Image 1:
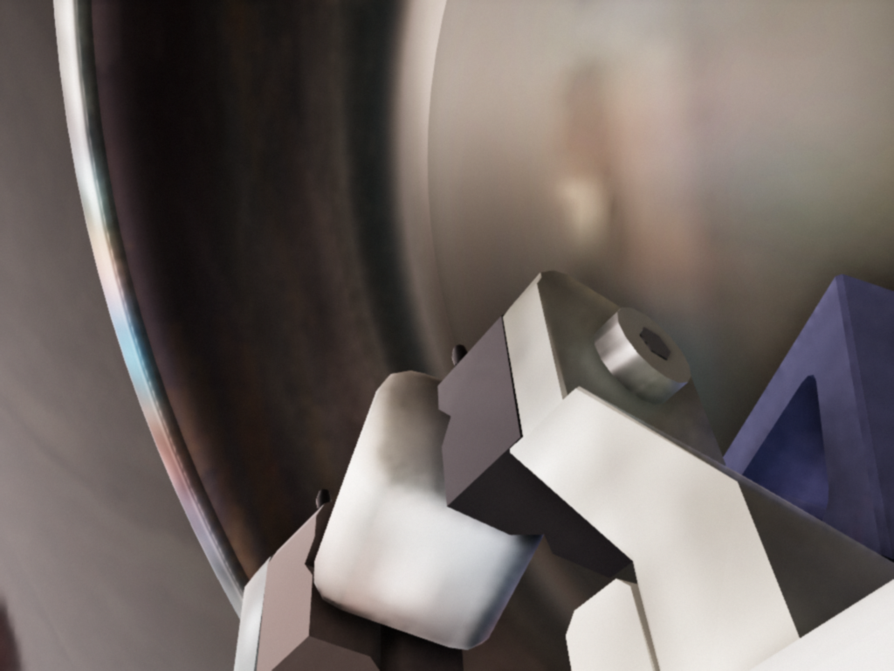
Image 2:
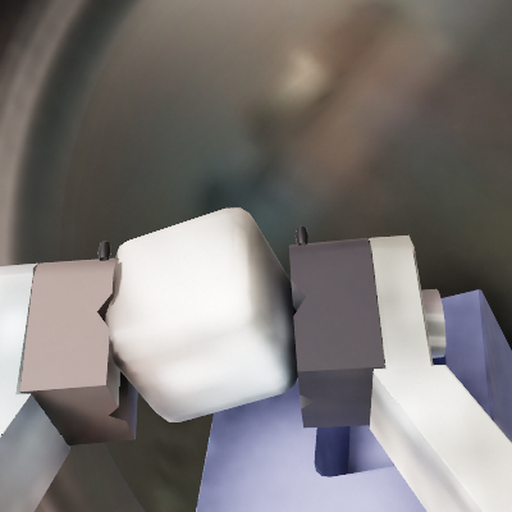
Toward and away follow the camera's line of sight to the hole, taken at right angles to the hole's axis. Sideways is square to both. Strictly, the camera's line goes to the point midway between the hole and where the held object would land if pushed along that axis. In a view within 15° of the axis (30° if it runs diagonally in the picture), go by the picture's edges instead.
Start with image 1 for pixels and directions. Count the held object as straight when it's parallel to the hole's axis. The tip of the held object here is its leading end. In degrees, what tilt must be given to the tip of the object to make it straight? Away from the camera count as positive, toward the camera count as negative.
-5°
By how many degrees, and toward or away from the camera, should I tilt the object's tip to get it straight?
5 degrees, toward the camera.
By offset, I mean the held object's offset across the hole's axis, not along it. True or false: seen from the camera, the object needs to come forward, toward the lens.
True
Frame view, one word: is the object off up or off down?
down
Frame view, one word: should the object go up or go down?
up
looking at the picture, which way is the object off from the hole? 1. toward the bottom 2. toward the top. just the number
1
